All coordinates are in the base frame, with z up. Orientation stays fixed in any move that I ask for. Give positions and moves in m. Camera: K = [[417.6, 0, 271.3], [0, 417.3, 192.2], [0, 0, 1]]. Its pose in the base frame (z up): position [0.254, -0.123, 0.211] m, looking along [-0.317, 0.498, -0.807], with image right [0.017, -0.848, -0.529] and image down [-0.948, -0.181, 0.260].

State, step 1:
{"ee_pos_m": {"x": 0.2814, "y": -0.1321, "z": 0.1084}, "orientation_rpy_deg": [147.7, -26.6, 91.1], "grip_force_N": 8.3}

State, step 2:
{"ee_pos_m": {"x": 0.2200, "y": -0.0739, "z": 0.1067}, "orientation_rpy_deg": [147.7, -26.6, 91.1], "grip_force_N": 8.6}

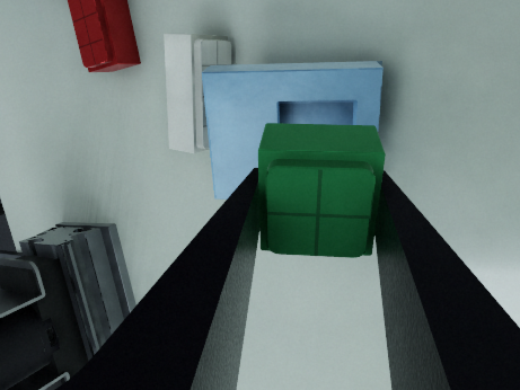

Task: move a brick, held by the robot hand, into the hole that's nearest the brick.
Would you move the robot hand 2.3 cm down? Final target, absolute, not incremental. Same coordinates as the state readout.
{"x": 0.2200, "y": -0.0739, "z": 0.0837}
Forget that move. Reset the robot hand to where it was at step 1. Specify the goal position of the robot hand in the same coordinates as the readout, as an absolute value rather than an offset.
{"x": 0.2814, "y": -0.1321, "z": 0.1084}
